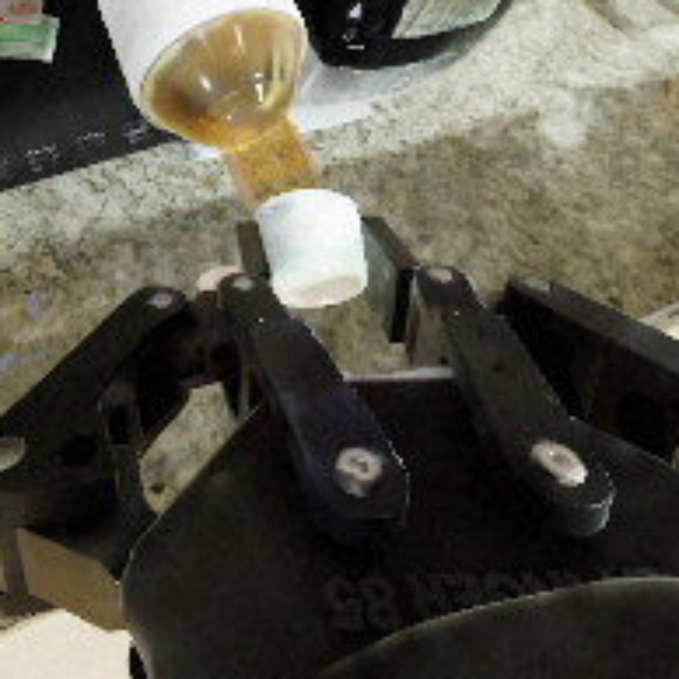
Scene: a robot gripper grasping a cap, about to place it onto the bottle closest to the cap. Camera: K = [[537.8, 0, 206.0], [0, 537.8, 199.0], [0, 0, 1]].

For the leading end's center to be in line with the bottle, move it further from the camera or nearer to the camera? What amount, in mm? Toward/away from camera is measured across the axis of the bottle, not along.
Can't tell exactly from this view: probably between 7.0 mm nearer and 5.0 mm further. A closer look or another angle would help.
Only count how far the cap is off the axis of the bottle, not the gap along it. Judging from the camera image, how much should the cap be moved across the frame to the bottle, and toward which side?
2.4 mm toward the left
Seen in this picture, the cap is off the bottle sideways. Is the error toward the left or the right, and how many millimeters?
Toward the right, 2.4 mm
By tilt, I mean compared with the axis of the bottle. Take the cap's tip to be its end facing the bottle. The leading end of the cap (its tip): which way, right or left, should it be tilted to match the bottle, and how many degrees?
Left, 19°
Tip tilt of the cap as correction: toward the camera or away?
As correction, the tip should be tilted 11° toward the camera.
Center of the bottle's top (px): [284, 193]
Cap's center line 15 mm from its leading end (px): [308, 259]
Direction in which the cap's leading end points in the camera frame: [0.02, -0.85, 0.52]
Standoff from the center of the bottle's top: 8.7 mm
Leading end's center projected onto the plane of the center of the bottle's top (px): [293, 192]
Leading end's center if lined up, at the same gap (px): [296, 216]
